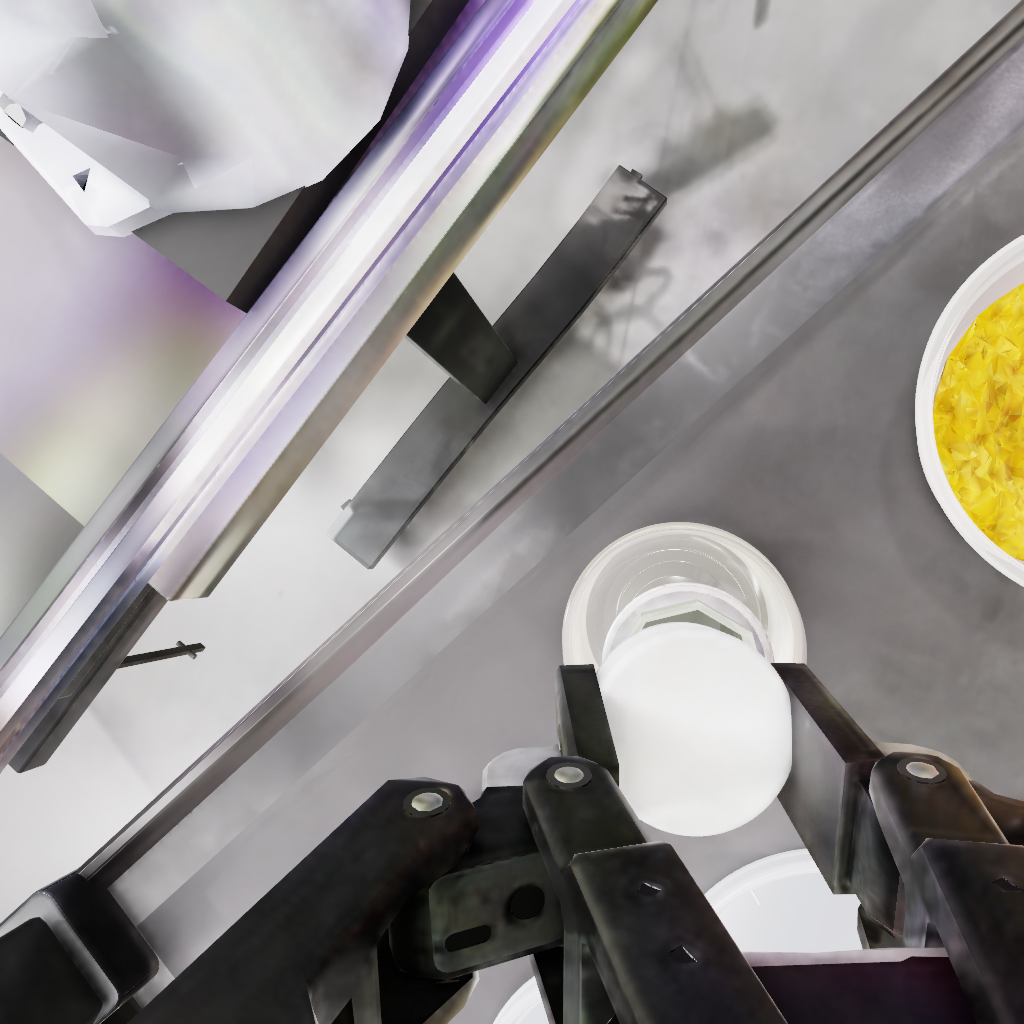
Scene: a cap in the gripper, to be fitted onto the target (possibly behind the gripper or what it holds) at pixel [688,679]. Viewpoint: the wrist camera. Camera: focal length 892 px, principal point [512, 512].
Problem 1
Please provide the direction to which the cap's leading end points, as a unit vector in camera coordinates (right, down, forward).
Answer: [0.01, 0.08, 1.00]

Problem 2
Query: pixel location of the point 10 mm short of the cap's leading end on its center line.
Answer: [690, 727]

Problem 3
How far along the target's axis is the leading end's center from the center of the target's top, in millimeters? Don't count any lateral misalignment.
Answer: Hard to tell from nearly end-on: probably 0 to 17 mm. A look from the side would settle it.

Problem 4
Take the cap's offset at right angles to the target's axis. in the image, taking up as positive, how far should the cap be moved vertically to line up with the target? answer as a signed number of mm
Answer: +6.0 mm

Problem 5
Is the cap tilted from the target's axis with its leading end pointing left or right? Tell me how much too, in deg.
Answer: 8 degrees left

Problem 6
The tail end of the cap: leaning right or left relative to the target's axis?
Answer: right

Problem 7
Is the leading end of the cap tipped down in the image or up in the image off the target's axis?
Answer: down

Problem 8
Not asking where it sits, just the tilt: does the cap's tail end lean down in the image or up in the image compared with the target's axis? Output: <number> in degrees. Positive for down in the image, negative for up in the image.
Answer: -2

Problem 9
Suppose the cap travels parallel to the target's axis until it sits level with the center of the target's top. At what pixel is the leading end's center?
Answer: [679, 711]

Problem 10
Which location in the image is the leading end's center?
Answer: [680, 718]

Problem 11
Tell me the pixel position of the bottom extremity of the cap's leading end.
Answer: [682, 816]

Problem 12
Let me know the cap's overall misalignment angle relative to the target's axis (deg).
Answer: 8
